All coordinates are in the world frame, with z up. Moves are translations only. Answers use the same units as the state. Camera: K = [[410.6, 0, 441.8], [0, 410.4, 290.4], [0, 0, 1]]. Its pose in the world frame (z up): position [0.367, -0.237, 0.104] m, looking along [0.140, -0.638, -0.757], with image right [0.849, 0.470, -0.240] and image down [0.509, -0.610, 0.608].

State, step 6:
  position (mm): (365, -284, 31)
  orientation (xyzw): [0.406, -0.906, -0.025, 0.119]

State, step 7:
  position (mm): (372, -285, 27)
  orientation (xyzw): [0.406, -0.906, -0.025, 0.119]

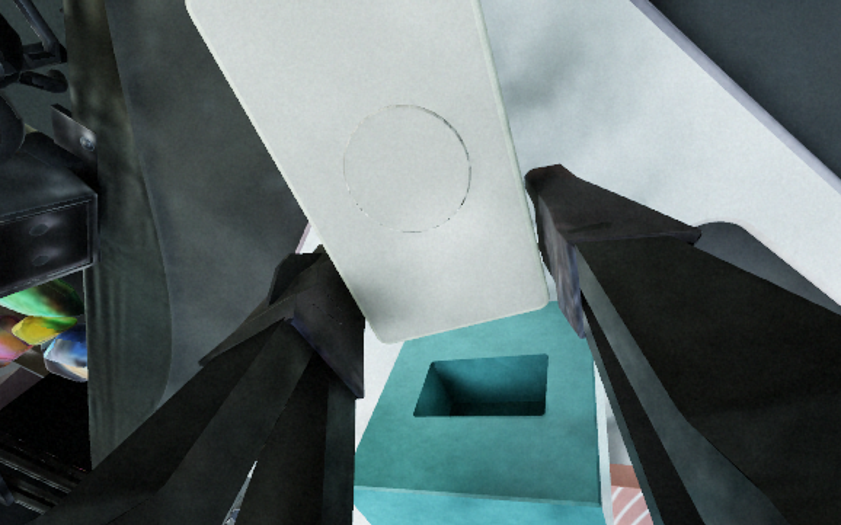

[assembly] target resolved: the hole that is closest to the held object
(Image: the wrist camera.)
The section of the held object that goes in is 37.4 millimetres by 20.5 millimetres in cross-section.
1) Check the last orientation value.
[0.406, -0.906, -0.025, 0.119]

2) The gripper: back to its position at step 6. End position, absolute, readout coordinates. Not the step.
(365, -284, 31)

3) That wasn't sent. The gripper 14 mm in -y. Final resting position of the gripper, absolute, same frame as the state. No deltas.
(372, -299, 27)
